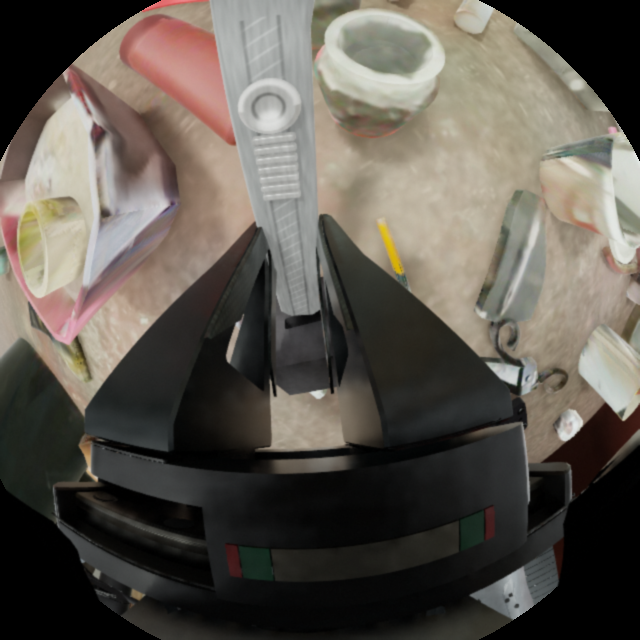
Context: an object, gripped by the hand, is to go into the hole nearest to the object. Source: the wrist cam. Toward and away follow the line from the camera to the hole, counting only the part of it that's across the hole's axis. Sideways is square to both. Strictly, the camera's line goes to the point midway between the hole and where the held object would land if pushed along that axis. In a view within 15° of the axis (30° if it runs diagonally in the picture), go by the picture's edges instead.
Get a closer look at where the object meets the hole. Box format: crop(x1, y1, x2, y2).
crop(200, 190, 370, 360)
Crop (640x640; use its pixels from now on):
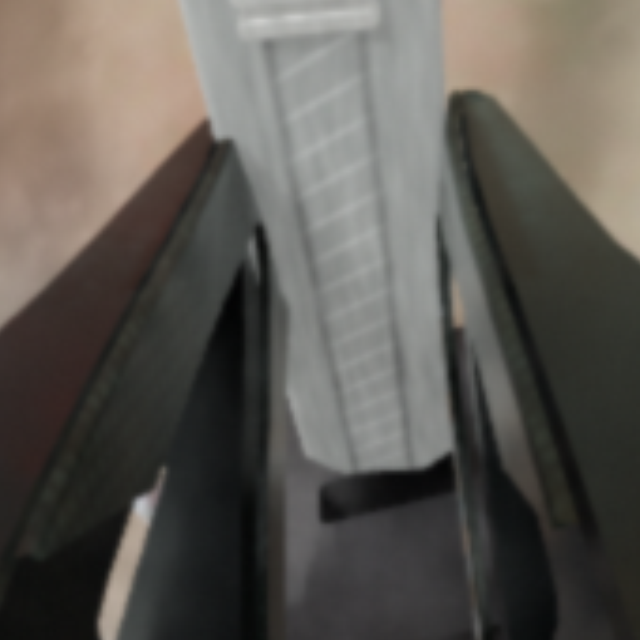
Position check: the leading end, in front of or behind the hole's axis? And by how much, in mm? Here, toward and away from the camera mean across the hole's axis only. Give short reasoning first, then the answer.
Leading end at [383, 455], hole at [390, 486]
Gap along the axis ≈ 3.3 mm
Pushed straight in, it lands at [391, 468]
Its miss has a component of 14.5 px away from the viewer
Scale that way ≈ 5.21 px/mm
Offset = 14.5 / 5.21 = 2.8 mm
Final answer: behind, 2.8 mm
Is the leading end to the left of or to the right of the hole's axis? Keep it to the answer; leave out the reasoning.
right
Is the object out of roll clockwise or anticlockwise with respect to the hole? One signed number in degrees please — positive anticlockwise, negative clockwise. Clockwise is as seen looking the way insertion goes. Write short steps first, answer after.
Across its leading end, its midline runs from [332, 458] to [435, 452]
Matched to the hole, that would run from [332, 460] to [435, 450]
So it's rolled about 3° clockwise
Final answer: -3
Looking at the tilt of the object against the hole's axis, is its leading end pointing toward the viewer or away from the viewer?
away
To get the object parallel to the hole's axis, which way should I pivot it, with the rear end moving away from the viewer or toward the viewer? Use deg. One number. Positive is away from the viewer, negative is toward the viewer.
13
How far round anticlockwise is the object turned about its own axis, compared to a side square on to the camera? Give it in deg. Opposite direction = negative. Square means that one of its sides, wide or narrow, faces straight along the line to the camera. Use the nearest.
-6
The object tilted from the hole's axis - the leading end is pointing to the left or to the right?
left
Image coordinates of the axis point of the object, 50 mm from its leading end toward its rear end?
[343, 190]
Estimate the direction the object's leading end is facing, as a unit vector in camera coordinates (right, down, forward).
[0.02, 0.49, 0.87]
